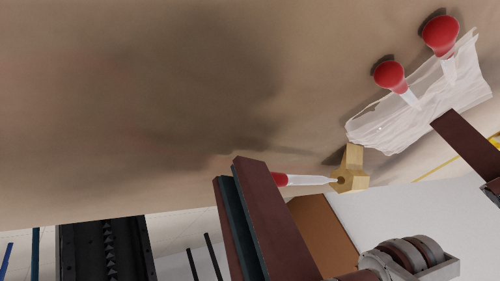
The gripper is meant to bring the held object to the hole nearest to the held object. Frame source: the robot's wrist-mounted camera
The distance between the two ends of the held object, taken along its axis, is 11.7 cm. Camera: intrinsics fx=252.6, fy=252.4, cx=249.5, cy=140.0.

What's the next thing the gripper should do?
It's lined up and straight, so guide it straight in.
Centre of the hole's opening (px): (340,180)
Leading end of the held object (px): (336,180)
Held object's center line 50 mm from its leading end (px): (306,180)
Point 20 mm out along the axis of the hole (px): (330,180)
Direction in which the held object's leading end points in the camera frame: [0.68, 0.12, 0.72]
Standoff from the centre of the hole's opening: 10.3 mm
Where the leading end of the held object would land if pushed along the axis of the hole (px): (341,180)
